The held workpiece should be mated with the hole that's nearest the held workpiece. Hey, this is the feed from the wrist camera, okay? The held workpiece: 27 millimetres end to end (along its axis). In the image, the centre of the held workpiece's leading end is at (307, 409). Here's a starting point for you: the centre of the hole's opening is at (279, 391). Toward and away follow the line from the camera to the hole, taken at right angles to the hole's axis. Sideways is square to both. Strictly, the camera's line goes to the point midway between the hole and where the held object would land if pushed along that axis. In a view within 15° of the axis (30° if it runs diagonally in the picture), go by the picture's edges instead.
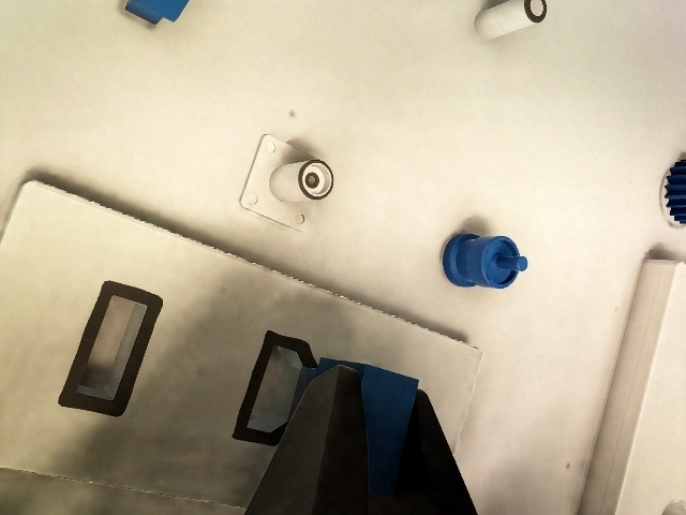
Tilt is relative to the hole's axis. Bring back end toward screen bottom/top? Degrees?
Toward screen bottom, 5°
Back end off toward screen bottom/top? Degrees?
Toward screen top, 5°
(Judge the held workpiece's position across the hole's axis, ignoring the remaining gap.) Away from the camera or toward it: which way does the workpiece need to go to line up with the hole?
toward
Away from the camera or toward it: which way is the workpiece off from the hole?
away
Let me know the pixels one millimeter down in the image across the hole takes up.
4.7
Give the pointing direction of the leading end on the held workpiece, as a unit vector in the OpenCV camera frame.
[-0.51, 0.06, 0.86]
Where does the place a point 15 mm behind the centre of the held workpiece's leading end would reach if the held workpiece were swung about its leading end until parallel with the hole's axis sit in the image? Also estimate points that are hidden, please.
(344, 428)
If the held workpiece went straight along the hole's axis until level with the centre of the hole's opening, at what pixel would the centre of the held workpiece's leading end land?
(288, 399)
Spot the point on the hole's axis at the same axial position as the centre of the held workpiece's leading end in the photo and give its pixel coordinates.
(298, 400)
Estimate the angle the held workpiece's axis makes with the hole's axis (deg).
6
